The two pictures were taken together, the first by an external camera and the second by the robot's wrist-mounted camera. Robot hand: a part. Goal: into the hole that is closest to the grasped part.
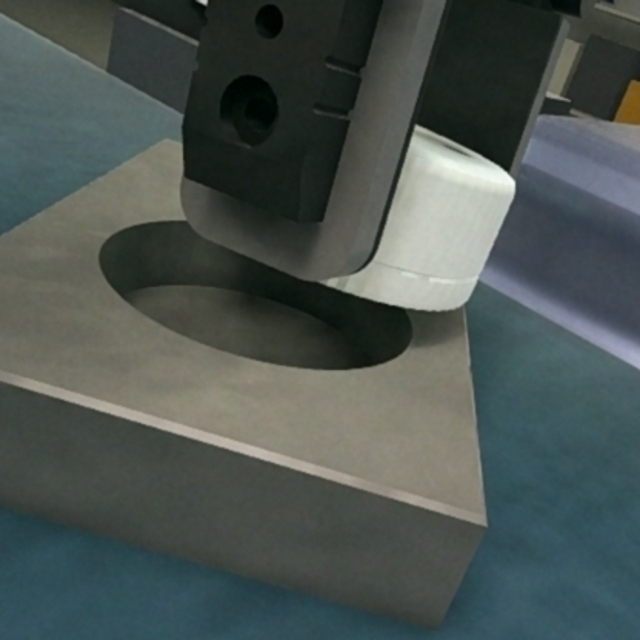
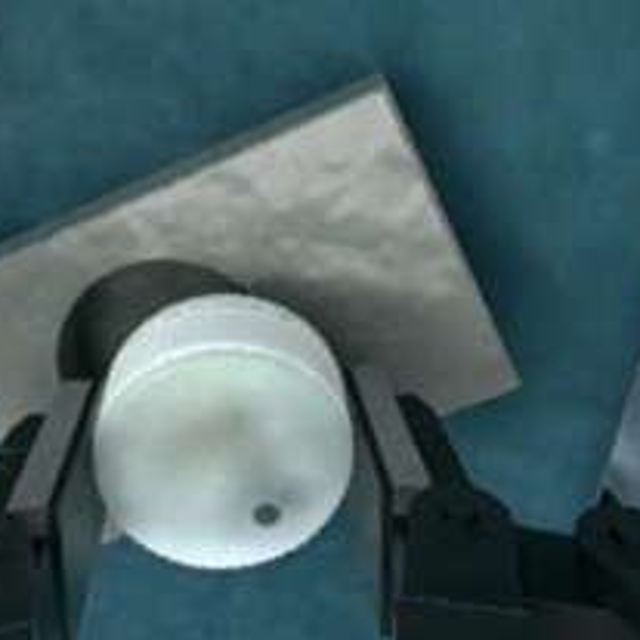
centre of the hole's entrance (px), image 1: (264, 286)
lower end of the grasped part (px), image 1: (332, 243)
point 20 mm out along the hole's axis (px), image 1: (303, 139)
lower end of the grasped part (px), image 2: (225, 398)
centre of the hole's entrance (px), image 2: (170, 366)
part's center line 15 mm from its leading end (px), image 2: (224, 453)
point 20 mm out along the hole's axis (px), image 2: (148, 432)
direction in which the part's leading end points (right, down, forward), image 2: [-0.05, -0.28, 0.96]
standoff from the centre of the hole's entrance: 6 mm
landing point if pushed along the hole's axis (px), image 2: (228, 380)
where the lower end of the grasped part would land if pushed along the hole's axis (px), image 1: (321, 280)
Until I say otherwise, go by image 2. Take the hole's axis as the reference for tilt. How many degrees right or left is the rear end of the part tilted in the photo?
6° right.
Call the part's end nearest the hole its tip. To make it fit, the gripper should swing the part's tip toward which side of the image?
Right
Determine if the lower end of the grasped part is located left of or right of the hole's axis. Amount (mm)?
right, 11 mm
